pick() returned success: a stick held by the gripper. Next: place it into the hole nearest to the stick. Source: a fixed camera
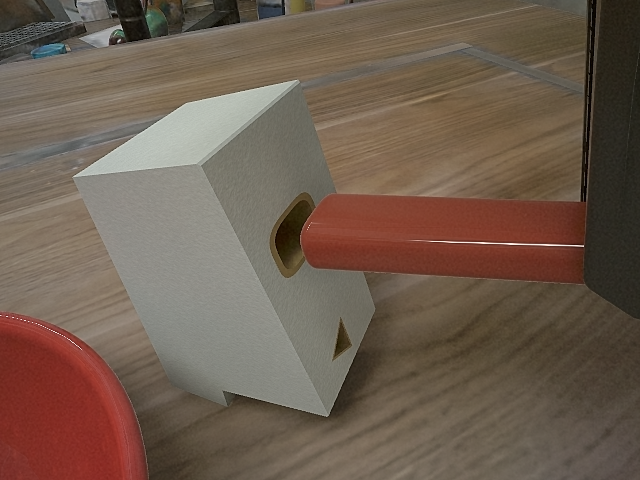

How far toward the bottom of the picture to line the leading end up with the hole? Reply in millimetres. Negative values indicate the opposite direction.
1.1
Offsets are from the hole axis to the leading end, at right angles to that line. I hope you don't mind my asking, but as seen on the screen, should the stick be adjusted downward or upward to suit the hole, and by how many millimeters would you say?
Downward, 1.1 mm
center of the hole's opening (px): (297, 233)
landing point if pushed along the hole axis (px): (277, 229)
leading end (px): (312, 229)
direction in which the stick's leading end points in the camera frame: [-0.89, -0.06, 0.45]
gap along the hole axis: 10.9 mm
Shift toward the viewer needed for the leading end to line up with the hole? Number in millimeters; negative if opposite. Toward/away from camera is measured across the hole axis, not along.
-9.4
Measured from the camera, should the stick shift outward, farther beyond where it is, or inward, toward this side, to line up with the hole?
Outward
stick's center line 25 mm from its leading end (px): (410, 235)
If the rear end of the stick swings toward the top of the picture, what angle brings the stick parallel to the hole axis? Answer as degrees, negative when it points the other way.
3
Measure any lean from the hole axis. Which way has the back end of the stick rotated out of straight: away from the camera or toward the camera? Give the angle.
Away from the camera, 3°
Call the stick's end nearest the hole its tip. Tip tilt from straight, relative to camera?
3° toward the camera.
